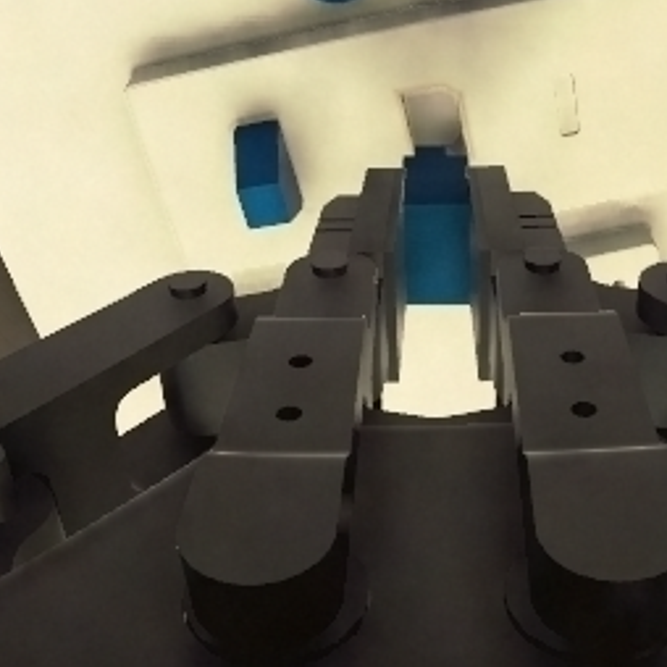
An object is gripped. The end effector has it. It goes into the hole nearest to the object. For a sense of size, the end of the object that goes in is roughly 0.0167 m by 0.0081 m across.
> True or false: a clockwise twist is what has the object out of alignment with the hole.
True
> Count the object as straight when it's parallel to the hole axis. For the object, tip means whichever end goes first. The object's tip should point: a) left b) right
a
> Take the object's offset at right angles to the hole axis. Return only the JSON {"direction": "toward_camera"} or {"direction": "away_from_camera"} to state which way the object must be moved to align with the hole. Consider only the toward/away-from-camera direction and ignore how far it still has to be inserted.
{"direction": "toward_camera"}
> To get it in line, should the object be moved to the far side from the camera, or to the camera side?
To the camera side, 2.3 mm.
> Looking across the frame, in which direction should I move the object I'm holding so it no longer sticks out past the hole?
To the right.
